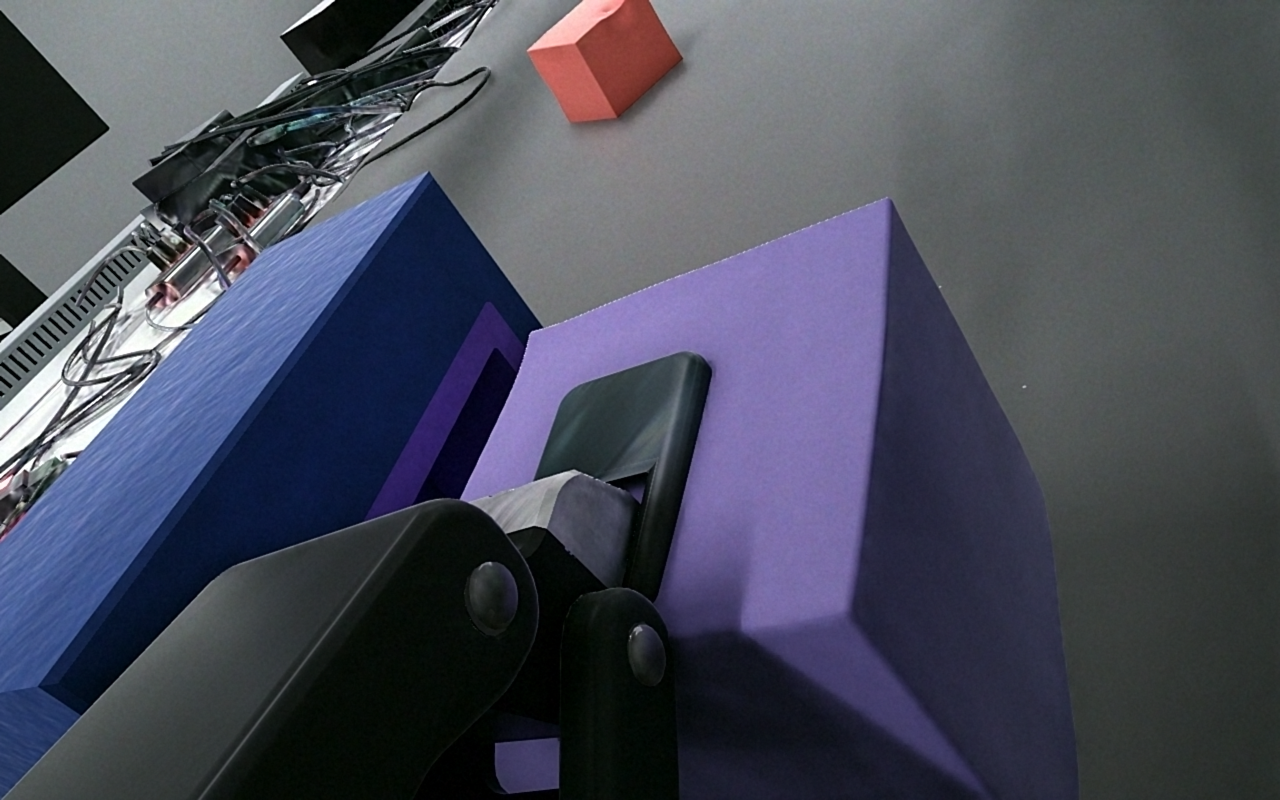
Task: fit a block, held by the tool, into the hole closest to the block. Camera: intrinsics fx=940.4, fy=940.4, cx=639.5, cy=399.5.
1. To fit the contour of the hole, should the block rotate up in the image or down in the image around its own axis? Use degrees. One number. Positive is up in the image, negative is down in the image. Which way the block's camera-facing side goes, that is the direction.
1
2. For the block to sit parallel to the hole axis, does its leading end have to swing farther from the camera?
no
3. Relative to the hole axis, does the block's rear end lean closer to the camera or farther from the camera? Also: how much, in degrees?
closer, 3°
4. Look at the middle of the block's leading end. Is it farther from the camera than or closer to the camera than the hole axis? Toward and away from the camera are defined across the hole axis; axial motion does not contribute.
closer
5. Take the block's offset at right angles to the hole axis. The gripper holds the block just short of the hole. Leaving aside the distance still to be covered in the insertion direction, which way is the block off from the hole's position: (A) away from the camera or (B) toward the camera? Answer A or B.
B
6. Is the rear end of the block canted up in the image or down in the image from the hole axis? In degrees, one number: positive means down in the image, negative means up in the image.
-1
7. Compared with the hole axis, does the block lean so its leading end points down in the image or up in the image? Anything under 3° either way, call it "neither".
neither
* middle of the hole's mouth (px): [536, 613]
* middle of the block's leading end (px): [578, 603]
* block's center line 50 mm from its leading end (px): [891, 546]
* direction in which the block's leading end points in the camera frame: [-0.81, 0.25, 0.52]
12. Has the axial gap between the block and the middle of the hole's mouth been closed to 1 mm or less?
no
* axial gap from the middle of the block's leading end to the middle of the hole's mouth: 8.6 mm
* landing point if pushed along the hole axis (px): [533, 610]
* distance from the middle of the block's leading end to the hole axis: 0.9 mm
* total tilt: 3°
